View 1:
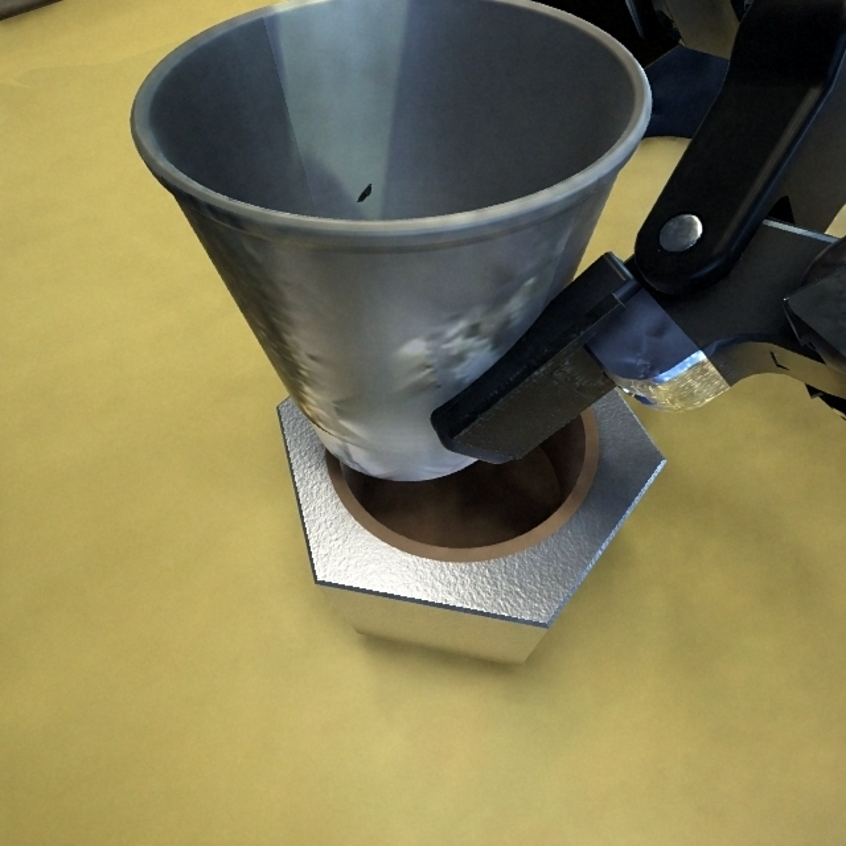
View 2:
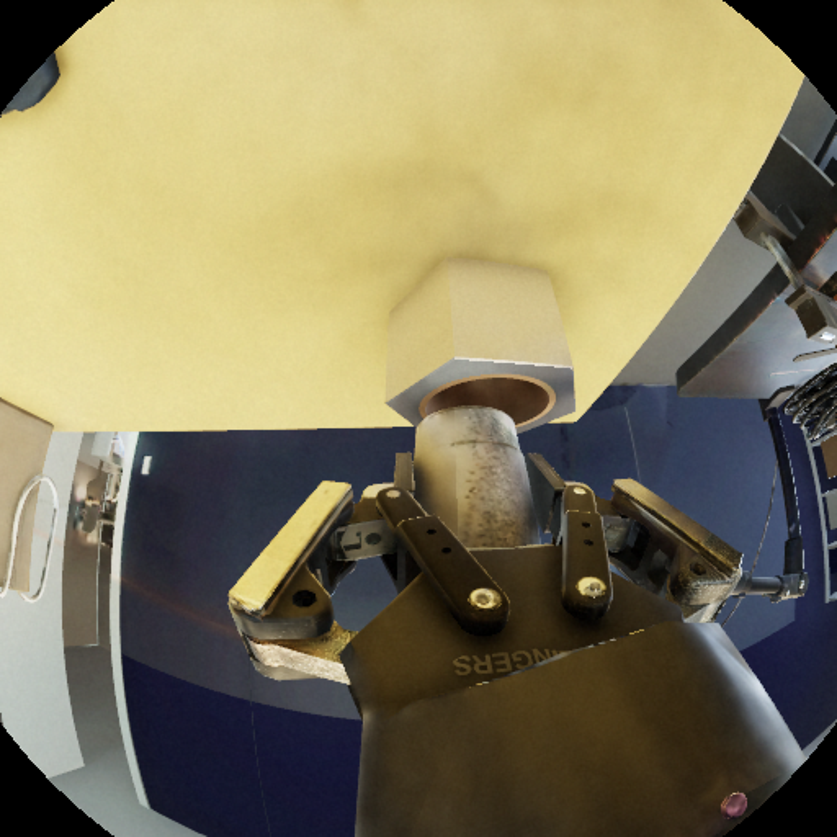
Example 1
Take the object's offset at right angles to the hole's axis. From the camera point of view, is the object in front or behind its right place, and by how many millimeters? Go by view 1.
Behind, 6.6 mm

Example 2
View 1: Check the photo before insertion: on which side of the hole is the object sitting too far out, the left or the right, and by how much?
The left, 11.6 mm

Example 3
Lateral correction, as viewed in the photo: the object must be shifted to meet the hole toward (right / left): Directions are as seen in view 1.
Right

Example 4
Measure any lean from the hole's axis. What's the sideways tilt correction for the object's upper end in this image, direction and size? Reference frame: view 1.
Left, 3°
